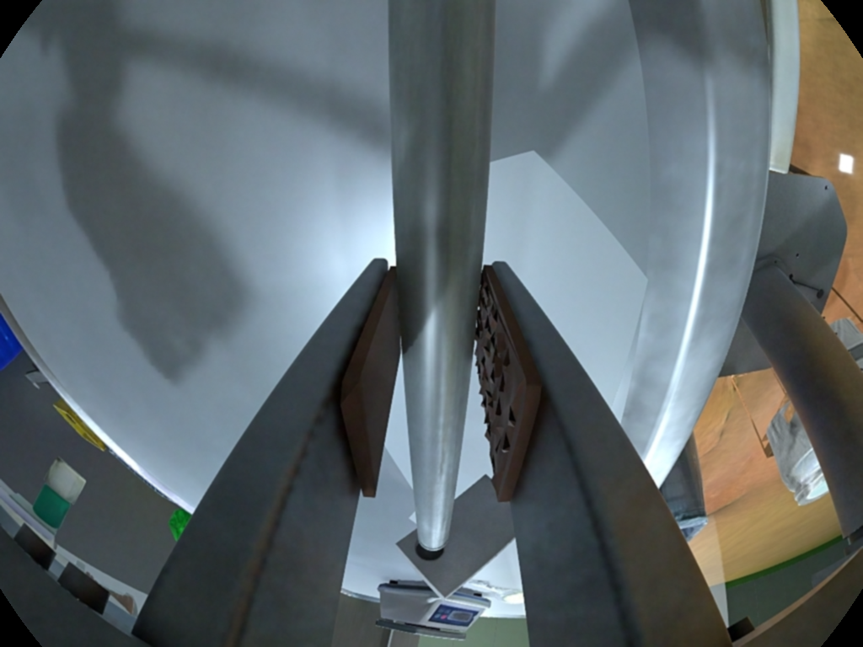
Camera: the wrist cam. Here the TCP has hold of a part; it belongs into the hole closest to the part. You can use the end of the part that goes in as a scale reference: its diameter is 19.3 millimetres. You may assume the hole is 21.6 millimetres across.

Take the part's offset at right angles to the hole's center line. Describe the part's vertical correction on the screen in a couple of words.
Move it up
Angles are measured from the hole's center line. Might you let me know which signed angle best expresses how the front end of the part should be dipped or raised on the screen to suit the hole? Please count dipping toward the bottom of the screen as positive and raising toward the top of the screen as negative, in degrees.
-2°
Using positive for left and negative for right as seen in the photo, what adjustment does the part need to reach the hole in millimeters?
+2 mm
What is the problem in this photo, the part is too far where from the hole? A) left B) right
B
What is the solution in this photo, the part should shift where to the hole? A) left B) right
A
